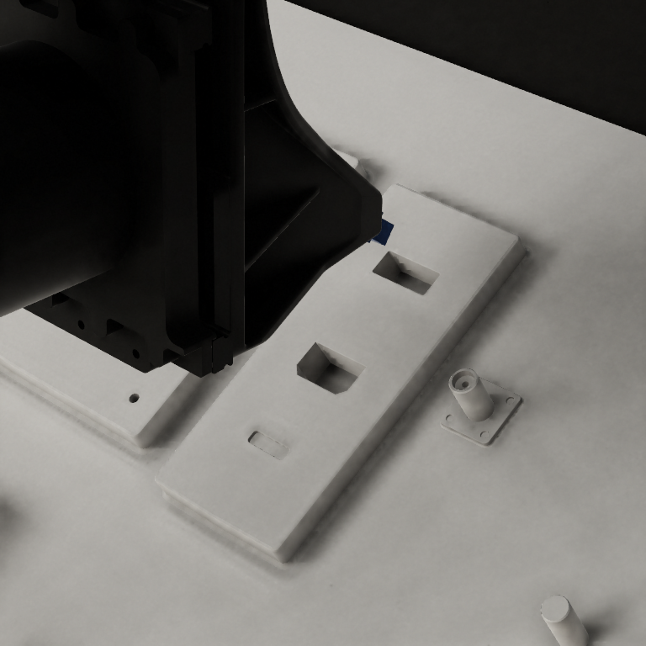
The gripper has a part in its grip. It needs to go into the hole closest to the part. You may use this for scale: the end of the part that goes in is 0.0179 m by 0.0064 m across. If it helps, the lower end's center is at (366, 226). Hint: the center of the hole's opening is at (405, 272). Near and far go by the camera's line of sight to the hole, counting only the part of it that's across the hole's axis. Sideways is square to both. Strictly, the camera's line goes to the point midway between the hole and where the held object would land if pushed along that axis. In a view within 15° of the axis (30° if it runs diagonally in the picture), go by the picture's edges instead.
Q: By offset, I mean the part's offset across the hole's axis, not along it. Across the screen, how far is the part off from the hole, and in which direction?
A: 3.3 mm to the left
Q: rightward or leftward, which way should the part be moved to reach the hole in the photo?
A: rightward
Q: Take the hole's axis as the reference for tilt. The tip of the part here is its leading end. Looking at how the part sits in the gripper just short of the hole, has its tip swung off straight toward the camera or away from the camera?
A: Its tip has swung 9.9° away from the camera.
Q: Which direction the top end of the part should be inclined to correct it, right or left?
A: It should be inclined to the right.
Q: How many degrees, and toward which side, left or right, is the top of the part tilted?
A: 19.1 degrees, left
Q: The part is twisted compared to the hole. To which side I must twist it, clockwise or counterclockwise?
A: Clockwise
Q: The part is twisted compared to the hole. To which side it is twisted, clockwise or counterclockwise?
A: Counterclockwise
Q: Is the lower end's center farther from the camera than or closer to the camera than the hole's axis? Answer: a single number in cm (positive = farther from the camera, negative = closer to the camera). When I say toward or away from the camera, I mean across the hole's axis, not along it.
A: -0.44
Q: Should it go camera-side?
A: No.
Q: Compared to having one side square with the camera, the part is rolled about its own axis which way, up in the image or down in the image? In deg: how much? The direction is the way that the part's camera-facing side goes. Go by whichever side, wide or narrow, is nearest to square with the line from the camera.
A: up, 5.8 degrees
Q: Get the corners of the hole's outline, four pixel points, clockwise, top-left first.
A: (388, 250), (440, 273), (423, 295), (371, 271)
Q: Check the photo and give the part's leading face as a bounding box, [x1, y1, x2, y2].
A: [338, 207, 394, 246]
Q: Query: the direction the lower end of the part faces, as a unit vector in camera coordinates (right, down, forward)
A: [0.56, 0.24, 0.79]
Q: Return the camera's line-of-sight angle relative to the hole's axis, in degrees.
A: 41.2 degrees
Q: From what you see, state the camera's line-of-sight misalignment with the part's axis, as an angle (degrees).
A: 37.7 degrees
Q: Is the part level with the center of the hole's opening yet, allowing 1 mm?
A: no
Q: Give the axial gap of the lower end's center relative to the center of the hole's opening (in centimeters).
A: 3.02 cm
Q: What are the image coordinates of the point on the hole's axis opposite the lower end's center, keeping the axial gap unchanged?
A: (370, 210)
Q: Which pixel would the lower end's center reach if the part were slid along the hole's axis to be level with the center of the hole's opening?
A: (401, 288)
